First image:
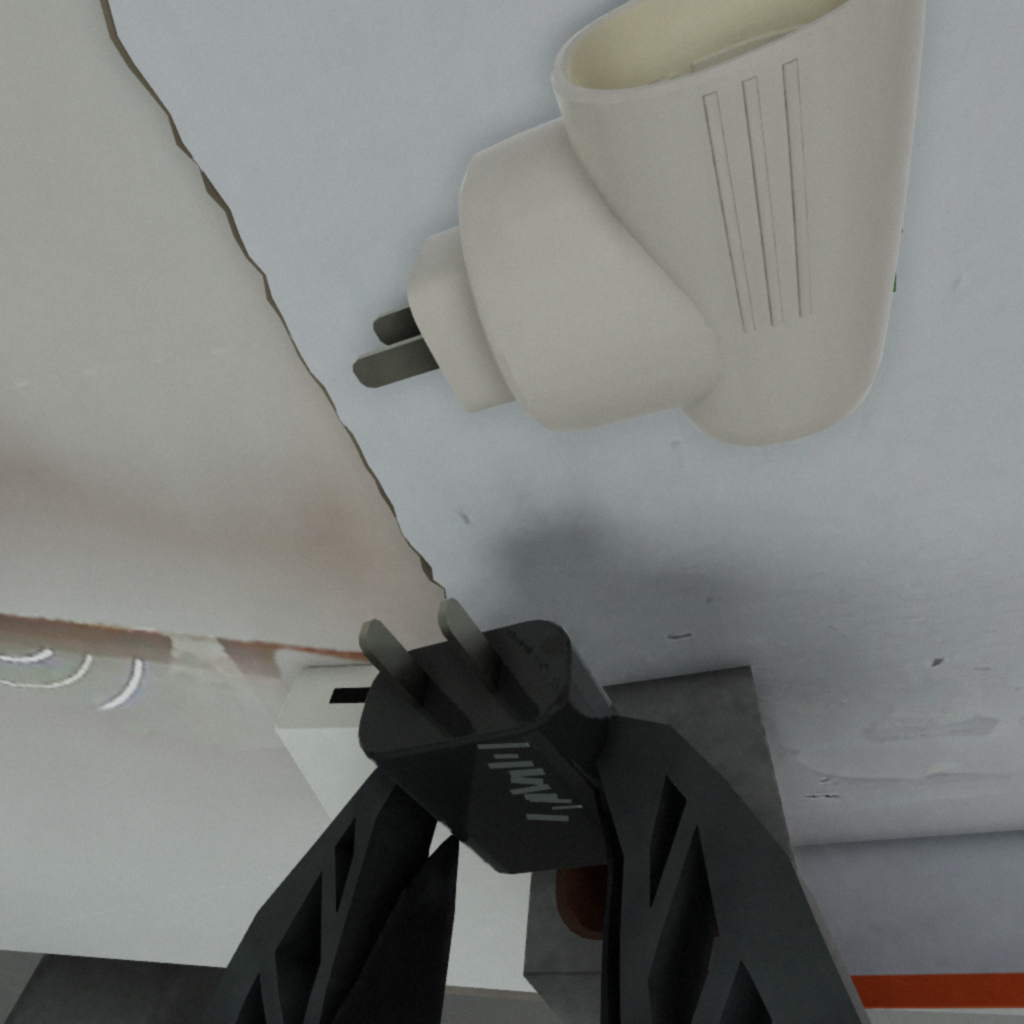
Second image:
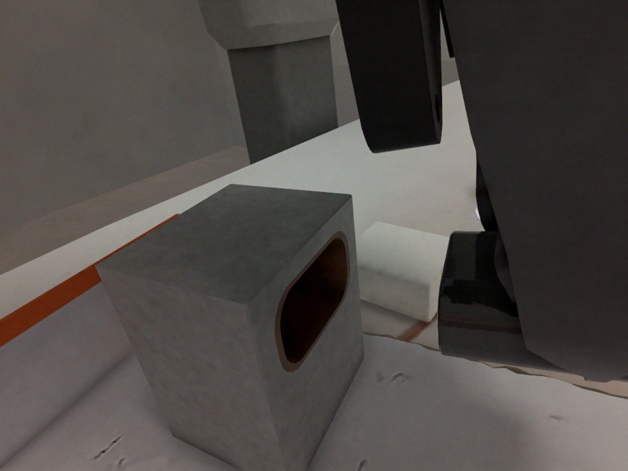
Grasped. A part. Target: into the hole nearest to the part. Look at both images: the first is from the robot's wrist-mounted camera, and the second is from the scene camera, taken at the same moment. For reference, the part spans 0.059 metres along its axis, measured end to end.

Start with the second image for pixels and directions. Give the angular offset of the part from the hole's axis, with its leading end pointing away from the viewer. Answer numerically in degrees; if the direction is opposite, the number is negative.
-2

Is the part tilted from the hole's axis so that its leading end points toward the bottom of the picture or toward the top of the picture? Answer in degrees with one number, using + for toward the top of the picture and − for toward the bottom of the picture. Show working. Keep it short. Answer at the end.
Leading end at [445, 287]
10 mm back along its center line: [488, 291]
If it were straight, that would be at [488, 295]
The difference has a component of 4.4 px toward the top of the picture
At about 4.12 px/mm, that's 4.4 / 4.12 = 1.1 mm
Its back end leans asin(1.1 / 10) = 6° that way, so its leading end points toward the bottom of the picture
Answer: -6

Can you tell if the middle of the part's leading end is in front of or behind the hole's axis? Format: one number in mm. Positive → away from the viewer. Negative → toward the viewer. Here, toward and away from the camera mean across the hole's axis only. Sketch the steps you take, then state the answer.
The second image: leading end at [445, 287], hole at [319, 296]
The first image: leading end at [568, 813], hole at [654, 870]
Let g be the gap along the axis, d the offset away from the second image's camera, and s the offset downward in the second image
s ≈ -8.9 mm
In the second image it looks 31.0 mm out along the axis: 0.91 g + 0.42 d + 0.02 s = 31.0
In the first image it looks 14.3 mm out along the axis: 0.46 g + 0.78 d + 0.42 s = 14.3
Solving: g = 32.4 mm, d = 4.0 mm
Answer: 4.0

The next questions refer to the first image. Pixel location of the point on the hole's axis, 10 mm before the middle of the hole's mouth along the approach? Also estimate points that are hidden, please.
[642, 847]

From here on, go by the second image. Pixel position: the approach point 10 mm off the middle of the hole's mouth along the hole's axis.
[352, 303]

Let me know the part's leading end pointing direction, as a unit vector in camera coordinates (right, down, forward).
[-0.91, -0.03, 0.41]

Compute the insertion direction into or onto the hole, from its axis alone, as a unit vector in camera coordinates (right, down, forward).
[-0.88, -0.13, 0.45]

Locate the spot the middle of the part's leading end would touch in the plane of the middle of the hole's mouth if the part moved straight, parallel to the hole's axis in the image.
[330, 266]

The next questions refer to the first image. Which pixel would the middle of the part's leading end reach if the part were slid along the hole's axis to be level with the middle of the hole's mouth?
[613, 893]

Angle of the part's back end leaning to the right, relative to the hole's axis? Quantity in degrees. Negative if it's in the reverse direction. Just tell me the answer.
-6

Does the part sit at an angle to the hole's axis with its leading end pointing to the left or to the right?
Right

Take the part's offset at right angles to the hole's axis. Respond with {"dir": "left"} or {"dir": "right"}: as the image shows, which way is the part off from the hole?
{"dir": "left"}

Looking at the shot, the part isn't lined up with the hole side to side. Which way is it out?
Left
